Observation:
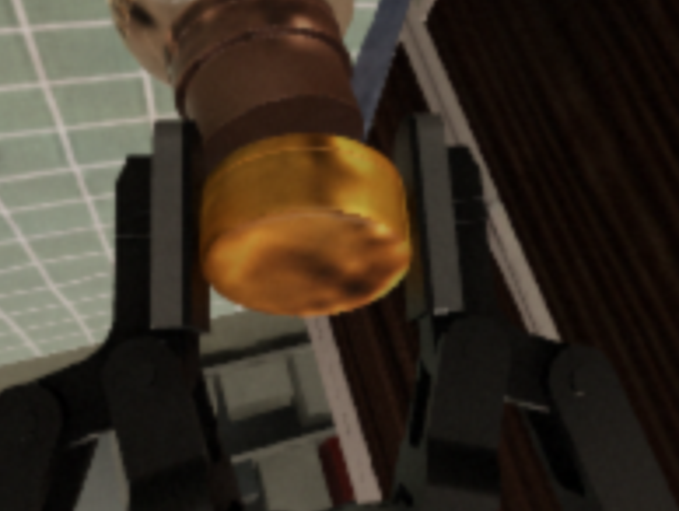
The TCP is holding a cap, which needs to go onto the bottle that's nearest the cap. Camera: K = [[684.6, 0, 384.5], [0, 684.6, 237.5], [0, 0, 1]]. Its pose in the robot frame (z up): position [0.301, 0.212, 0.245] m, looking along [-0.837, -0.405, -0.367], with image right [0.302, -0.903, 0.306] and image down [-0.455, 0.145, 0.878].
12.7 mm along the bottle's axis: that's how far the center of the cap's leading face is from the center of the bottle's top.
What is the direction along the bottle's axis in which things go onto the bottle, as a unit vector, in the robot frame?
[0.00, 0.00, -1.00]

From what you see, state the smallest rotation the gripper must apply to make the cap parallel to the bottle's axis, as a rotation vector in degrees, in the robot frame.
[14, -7, 0]

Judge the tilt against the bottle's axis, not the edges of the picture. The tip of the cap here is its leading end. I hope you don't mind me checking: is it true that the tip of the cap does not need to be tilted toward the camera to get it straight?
No

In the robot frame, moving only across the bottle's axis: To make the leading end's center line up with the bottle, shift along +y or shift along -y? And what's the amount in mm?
+y, 0.6 mm

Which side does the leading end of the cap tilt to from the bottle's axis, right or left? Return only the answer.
right

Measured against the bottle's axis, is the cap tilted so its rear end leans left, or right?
left

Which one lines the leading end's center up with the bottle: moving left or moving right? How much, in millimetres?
left, 0.7 mm

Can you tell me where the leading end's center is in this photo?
[304, 200]

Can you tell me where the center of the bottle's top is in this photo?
[285, 149]

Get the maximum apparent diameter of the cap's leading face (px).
202 px

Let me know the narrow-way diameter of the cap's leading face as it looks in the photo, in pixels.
121 px

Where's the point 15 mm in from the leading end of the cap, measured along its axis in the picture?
[308, 264]

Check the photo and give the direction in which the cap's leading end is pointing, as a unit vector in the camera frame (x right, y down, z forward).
[-0.11, -0.83, 0.55]

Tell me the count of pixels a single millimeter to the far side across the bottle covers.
2.5

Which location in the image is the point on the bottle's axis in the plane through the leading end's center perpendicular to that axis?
[301, 202]

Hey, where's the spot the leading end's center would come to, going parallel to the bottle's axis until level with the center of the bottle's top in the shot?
[288, 148]

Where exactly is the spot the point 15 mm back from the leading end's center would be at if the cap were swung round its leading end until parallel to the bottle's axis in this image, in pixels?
[325, 268]

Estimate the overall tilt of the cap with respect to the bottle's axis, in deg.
15.8°
